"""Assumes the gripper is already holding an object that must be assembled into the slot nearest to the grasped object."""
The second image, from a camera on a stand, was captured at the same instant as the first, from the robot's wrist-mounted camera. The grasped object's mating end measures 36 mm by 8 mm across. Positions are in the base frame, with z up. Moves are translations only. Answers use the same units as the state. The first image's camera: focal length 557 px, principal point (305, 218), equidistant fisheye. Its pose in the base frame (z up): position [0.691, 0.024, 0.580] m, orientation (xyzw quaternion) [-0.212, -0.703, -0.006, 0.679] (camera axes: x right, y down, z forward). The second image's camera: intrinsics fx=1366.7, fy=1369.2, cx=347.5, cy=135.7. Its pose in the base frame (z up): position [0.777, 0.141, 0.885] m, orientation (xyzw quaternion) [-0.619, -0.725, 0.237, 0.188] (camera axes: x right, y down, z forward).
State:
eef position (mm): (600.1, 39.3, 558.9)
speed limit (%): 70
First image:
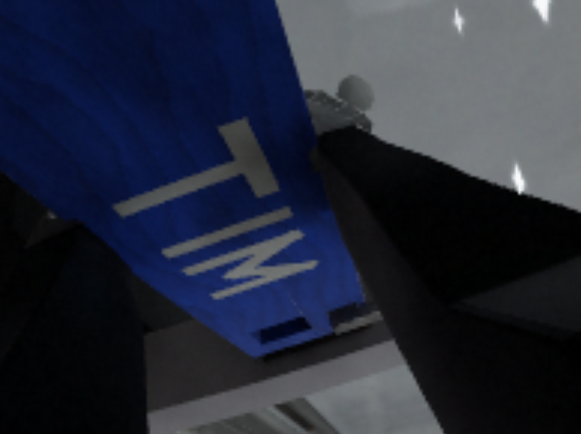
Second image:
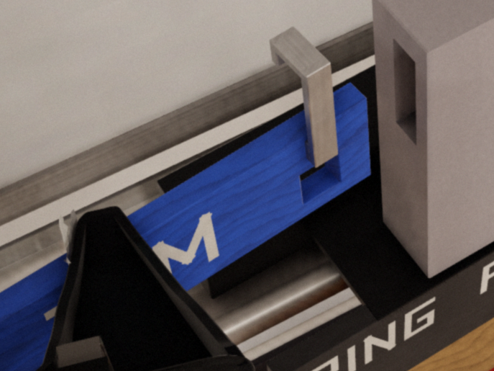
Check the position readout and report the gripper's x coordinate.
600.1
